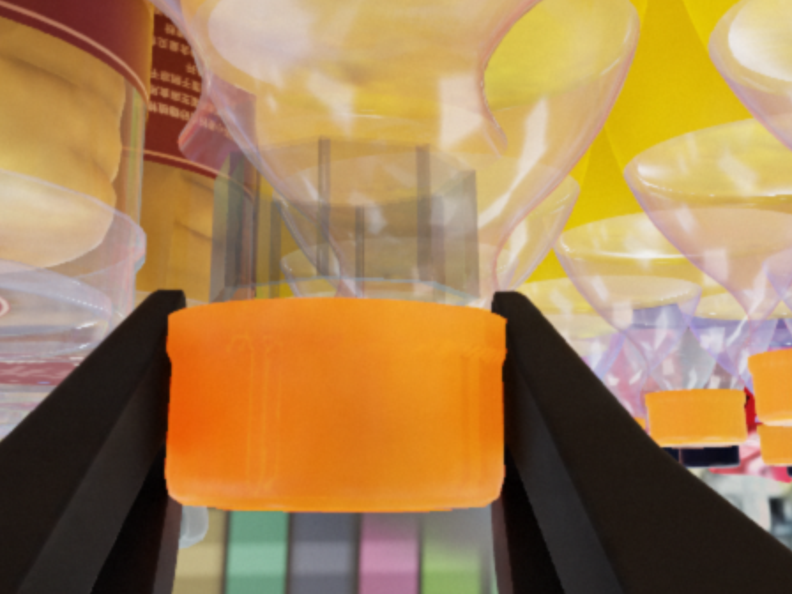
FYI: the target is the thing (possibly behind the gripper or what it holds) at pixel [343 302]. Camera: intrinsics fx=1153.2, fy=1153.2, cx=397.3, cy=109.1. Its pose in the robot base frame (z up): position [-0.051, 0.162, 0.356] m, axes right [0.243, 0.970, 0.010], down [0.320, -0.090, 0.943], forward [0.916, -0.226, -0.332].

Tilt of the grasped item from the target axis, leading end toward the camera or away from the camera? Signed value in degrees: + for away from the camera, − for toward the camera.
-1

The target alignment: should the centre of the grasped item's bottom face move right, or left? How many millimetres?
right, 0.4 mm

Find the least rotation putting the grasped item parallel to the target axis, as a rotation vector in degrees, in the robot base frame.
[-1, -1, 0]

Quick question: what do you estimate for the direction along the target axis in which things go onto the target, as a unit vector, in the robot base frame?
[0.00, 0.00, -1.00]

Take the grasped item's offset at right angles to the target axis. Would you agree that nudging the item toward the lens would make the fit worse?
Yes

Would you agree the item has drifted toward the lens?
Yes

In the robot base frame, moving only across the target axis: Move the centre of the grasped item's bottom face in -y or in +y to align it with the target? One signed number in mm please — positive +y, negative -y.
-0.3

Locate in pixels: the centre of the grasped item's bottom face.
(338, 323)

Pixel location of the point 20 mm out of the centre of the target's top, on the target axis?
(341, 522)

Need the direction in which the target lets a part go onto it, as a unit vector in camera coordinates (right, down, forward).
[-0.01, -0.94, 0.33]

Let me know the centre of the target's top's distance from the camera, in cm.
11.3 cm

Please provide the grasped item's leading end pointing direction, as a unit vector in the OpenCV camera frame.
[0.01, -0.95, 0.31]

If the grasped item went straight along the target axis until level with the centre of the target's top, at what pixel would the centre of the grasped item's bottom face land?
(338, 297)
